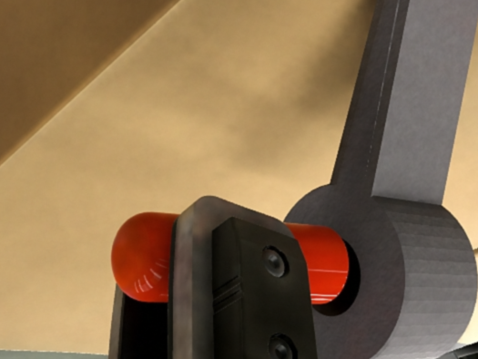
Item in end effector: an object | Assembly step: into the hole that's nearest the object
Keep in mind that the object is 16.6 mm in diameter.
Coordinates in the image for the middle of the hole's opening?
[329, 275]
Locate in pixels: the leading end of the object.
[321, 264]
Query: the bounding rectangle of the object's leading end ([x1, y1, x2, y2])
[295, 225, 350, 303]
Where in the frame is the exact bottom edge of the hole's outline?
[328, 316]
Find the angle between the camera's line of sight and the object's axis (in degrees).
46°
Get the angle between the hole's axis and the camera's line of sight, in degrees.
44°
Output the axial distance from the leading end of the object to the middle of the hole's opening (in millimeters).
6.4 mm
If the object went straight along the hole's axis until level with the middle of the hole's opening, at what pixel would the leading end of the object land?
[341, 265]
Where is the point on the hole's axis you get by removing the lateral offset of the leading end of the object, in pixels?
[309, 274]
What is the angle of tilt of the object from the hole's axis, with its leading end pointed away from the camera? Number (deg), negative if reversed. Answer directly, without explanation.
-1
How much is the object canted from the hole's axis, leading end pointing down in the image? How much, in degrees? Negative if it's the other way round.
0
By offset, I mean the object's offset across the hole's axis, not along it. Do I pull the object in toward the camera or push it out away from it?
Push it out away from the camera, 3.6 mm.
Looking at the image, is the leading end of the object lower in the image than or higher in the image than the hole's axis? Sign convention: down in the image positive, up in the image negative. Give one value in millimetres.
-2.3
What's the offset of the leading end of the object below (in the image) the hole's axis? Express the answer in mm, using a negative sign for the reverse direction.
-2.3
